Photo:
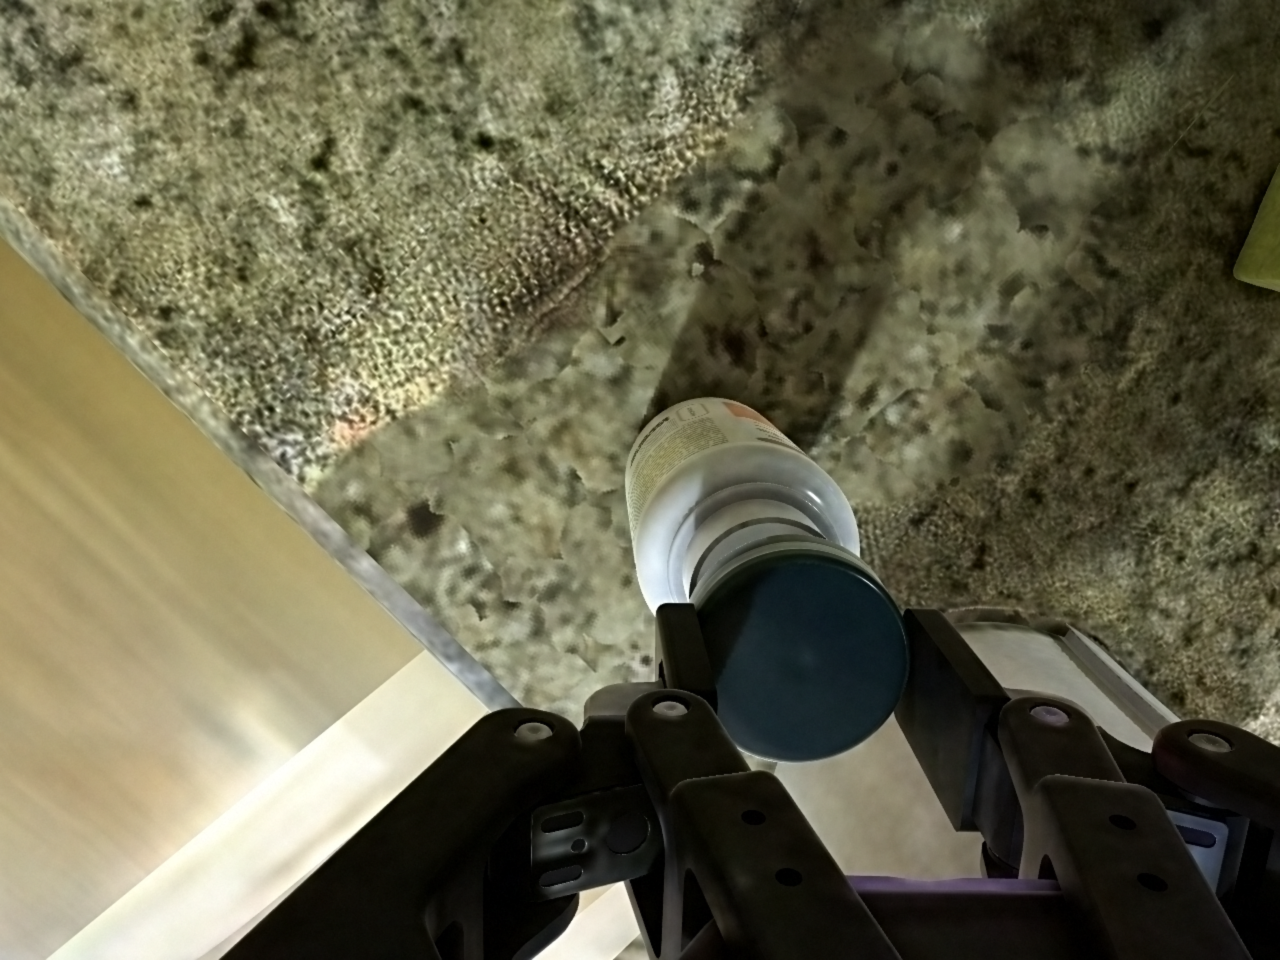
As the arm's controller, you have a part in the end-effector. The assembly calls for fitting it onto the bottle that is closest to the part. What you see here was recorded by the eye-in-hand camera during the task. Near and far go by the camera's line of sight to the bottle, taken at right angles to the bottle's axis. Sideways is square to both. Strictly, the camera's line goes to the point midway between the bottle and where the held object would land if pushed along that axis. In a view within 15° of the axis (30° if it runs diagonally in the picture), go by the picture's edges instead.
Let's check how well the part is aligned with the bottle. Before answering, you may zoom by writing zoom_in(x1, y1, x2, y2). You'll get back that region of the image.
zoom_in(560, 450, 940, 830)
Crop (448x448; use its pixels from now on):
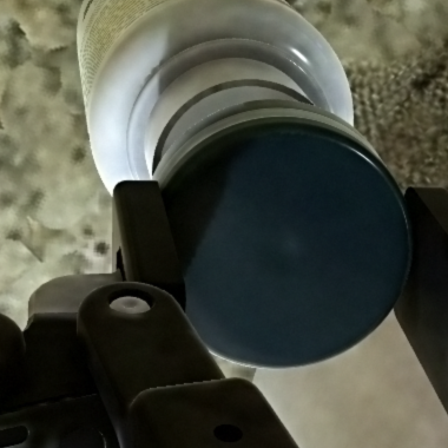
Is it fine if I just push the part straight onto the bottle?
No. Swing the part's back end 3° to the right, pivoting on its leading end. Move the part 5.4 mm nearer to the camera. Then guide it straight on.
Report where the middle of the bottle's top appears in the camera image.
(245, 169)
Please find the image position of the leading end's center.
(268, 217)
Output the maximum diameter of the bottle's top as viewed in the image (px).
189
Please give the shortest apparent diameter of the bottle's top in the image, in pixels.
174
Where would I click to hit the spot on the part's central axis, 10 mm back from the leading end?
(277, 243)
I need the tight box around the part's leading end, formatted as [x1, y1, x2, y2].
[143, 98, 393, 330]
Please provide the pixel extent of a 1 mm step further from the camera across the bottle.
5.6
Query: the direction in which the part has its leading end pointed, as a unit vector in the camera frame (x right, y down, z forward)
[0.01, -0.23, 0.97]
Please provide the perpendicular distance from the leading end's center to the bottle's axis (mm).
5.4
